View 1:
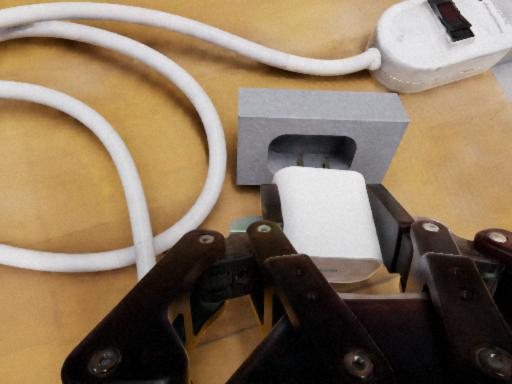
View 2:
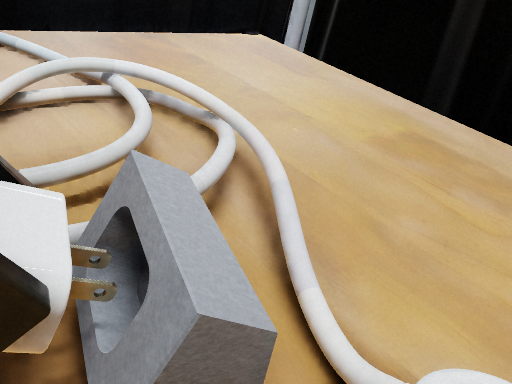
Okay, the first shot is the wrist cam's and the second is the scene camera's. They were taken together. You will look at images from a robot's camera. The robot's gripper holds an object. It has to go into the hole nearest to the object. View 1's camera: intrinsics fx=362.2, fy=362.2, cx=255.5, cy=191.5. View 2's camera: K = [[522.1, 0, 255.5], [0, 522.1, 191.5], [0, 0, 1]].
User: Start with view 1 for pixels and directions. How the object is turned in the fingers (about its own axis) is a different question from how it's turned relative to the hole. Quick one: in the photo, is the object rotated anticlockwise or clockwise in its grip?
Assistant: It's rotated clockwise in its grip.
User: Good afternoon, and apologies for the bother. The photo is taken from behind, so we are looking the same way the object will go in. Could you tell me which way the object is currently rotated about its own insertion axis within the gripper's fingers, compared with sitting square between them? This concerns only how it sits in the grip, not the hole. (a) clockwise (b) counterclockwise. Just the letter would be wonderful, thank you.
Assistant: a
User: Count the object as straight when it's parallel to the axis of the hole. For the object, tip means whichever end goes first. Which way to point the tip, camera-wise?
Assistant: Away from the camera.
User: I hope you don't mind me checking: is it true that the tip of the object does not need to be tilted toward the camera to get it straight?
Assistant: Yes
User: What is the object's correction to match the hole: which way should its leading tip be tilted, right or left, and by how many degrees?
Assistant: Left, 2 degrees
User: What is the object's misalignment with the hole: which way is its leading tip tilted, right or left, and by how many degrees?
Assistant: Right, 2 degrees
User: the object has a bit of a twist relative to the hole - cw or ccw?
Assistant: cw
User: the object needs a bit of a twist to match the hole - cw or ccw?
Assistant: ccw
